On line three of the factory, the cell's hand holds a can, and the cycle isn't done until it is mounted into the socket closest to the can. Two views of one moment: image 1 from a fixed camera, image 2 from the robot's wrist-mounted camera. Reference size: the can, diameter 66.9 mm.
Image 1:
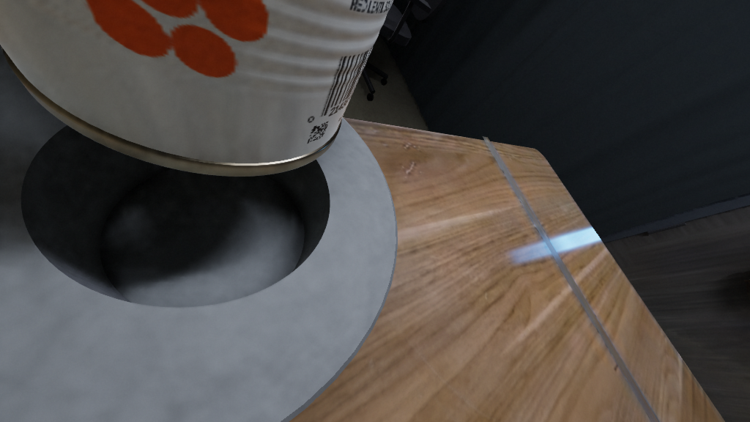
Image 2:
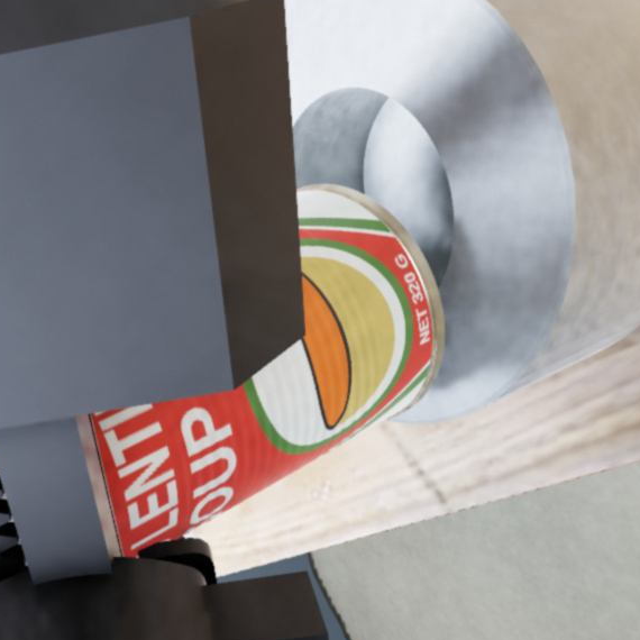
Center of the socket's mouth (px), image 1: (220, 183)
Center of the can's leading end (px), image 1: (224, 80)
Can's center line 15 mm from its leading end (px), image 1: (222, 20)
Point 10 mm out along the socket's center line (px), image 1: (219, 163)
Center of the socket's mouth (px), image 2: (354, 213)
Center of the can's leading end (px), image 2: (340, 304)
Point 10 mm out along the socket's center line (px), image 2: (327, 221)
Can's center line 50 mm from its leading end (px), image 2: (195, 372)
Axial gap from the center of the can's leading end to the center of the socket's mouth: 1.70 cm
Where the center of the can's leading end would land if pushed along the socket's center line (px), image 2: (385, 287)
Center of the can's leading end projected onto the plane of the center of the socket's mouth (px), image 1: (225, 125)
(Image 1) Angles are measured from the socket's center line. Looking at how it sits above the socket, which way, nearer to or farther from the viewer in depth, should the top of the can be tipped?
Toward the viewer
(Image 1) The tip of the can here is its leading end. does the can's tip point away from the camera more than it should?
no
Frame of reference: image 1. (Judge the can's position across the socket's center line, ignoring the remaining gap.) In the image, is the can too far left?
No
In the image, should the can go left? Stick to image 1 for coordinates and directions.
Yes
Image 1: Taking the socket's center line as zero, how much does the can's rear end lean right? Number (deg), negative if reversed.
-1
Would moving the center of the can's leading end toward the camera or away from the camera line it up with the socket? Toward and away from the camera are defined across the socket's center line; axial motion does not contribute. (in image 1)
Toward
